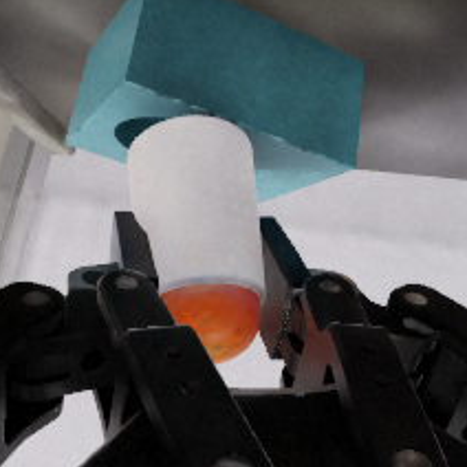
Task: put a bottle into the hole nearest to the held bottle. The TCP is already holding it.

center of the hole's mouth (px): (175, 144)
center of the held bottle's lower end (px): (189, 152)
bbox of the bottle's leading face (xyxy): [127, 112, 250, 186]
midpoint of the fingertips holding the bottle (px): (188, 247)
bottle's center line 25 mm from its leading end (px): (197, 232)
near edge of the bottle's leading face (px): (193, 112)
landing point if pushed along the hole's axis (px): (193, 133)
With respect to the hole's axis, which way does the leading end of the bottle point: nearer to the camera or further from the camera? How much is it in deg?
17° further
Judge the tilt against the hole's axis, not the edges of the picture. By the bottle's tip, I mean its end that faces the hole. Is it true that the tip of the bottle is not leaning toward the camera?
Yes
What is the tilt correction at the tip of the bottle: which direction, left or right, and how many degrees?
Right, 14°
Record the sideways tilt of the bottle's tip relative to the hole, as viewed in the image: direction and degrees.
Left, 14°
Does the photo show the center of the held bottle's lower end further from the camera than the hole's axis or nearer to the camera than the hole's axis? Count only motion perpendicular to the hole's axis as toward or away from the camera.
nearer
